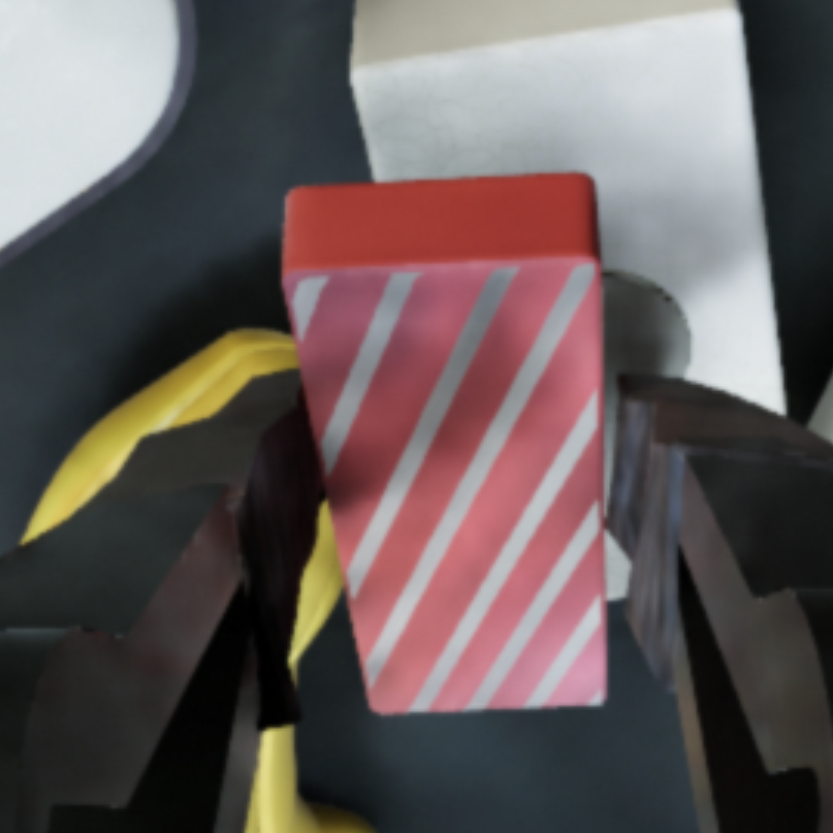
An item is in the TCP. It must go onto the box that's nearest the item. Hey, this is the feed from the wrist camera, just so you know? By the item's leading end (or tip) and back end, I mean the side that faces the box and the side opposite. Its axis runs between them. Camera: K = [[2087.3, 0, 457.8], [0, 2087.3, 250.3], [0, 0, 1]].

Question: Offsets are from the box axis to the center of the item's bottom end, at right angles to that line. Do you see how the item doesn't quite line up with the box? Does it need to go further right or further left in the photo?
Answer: It needs to go further right.

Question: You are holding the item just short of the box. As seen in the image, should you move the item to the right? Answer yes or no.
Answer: Yes

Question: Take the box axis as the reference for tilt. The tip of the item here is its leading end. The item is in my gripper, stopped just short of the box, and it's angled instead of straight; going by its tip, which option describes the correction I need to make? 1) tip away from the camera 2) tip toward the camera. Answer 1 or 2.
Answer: 1
